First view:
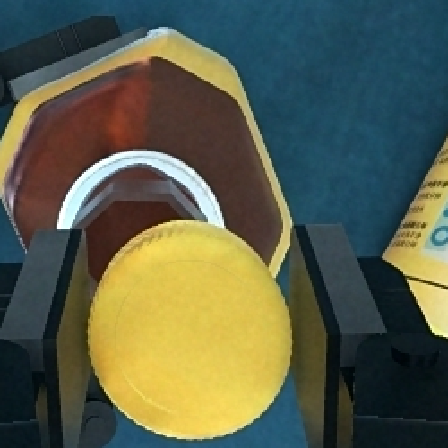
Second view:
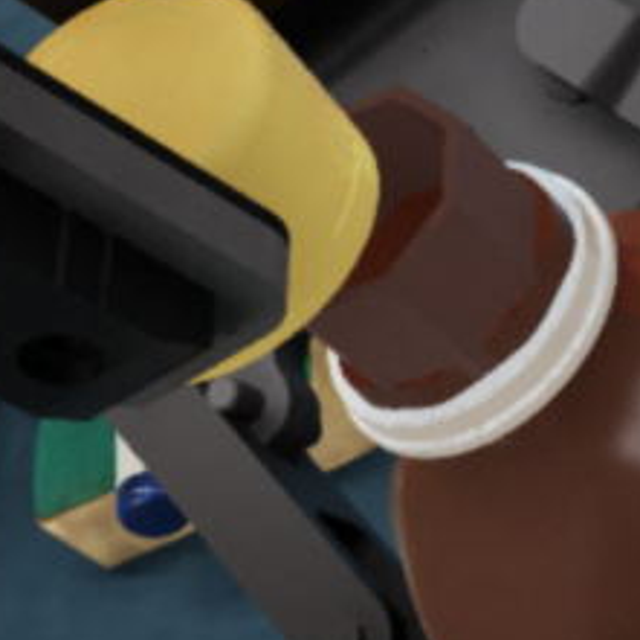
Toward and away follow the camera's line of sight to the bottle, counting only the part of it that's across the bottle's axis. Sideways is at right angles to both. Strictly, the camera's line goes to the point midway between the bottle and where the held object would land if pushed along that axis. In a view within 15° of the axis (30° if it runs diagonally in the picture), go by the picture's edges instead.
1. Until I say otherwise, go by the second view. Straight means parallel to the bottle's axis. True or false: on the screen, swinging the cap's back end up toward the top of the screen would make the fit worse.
True
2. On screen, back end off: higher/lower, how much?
Higher, 5.2°
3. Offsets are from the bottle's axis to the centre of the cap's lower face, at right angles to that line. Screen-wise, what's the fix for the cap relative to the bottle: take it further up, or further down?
Take it further up on the screen.
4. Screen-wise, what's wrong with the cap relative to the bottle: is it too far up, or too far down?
It's too far down on the screen.
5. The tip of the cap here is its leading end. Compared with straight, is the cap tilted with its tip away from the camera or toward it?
It's tilted with its tip away from the camera.
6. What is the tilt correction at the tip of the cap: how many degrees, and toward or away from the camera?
4.2° toward the camera
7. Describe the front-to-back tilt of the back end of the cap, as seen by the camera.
Leaning toward the camera
